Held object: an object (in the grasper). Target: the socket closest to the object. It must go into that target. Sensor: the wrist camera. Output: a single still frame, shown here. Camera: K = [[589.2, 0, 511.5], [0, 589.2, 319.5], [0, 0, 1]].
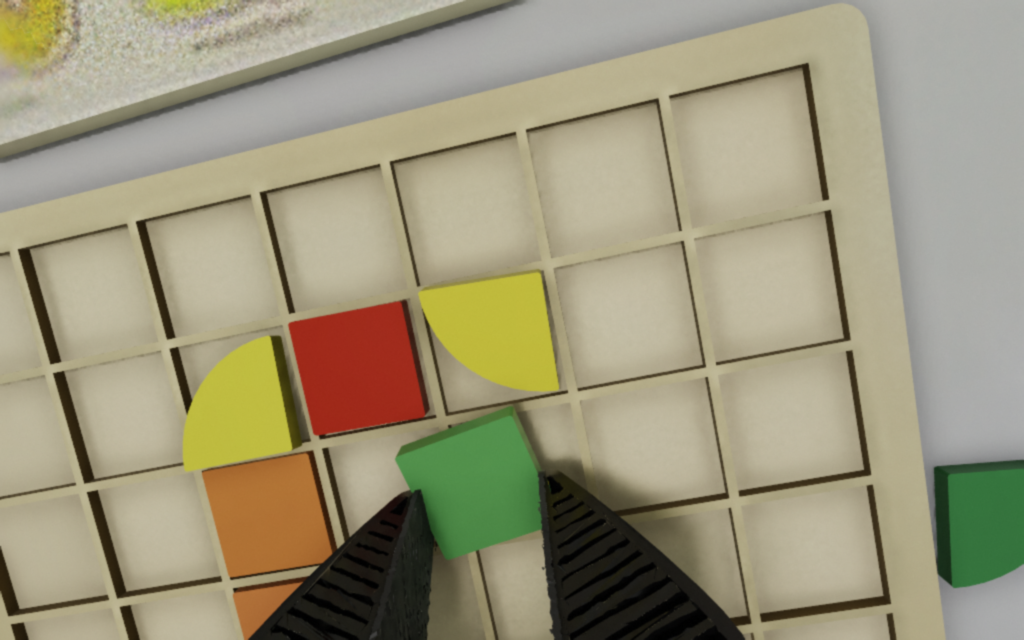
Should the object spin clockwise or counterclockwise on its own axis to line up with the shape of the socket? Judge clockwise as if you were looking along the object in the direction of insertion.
Clockwise
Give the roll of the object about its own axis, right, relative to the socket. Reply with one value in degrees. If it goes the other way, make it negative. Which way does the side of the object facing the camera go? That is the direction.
-10
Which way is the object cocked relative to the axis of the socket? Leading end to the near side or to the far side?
Near side
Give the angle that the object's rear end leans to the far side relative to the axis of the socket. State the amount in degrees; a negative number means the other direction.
8
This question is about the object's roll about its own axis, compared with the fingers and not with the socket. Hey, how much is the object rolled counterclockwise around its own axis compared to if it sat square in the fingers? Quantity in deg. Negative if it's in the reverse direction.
12
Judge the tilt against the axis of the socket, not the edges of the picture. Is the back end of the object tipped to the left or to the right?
right
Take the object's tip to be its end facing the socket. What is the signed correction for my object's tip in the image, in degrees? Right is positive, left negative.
4°
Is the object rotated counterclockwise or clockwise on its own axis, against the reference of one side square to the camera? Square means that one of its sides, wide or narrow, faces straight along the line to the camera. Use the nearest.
Counterclockwise
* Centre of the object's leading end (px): (480, 478)
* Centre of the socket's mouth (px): (520, 472)
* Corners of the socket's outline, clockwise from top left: (447, 424), (570, 401), (594, 521), (472, 540)
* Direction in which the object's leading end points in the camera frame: [0.06, -0.26, 0.96]
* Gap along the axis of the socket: 6.3 mm
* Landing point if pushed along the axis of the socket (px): (483, 468)
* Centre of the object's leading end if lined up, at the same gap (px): (518, 483)
